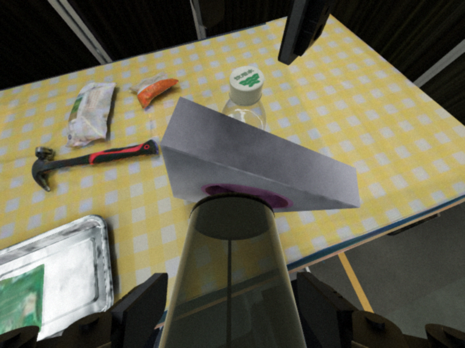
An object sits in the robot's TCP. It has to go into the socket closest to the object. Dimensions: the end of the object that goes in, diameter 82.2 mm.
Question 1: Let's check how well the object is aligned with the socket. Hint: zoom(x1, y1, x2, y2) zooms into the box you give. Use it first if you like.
zoom(80, 68, 360, 348)
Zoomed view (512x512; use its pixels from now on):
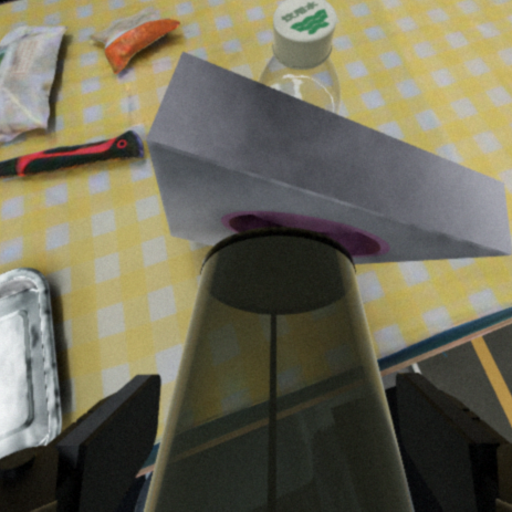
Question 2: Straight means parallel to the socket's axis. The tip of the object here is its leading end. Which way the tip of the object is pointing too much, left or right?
It points too much to the left.
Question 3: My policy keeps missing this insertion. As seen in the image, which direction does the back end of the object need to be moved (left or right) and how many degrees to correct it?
Left, 10 degrees
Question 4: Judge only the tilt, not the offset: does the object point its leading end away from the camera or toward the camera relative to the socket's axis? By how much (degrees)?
Away, 27°
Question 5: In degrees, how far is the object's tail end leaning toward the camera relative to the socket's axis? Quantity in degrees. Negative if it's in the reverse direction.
27
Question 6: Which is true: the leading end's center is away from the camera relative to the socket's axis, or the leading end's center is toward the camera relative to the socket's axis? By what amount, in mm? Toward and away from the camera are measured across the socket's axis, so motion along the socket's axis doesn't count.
Can't tell exactly from this view: probably between 7.0 mm toward and 7.0 mm away. A closer look or another angle would help.
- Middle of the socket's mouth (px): (301, 238)
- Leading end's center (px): (278, 274)
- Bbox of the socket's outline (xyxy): [229, 214, 380, 255]
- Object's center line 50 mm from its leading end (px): (278, 383)
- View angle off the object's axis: 60°
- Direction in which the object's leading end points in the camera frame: [0.00, -0.68, 0.73]
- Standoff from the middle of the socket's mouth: 21.6 mm
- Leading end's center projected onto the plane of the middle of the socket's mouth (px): (285, 236)
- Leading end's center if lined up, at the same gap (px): (295, 277)
